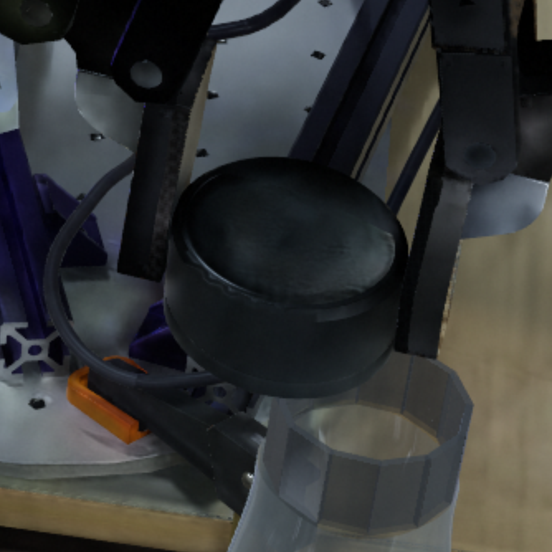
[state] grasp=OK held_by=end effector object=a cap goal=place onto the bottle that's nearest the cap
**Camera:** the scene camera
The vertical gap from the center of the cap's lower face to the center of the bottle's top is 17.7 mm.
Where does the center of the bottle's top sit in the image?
(373, 398)

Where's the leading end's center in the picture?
(279, 317)

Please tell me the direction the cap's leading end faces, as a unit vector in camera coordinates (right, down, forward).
[-0.13, 0.72, 0.68]

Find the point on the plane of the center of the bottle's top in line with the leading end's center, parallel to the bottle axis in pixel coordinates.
(267, 399)

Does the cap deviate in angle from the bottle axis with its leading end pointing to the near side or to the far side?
Far side

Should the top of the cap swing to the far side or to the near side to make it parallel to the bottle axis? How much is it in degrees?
Far side, 4.3°

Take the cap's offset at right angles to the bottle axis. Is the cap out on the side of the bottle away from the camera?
No
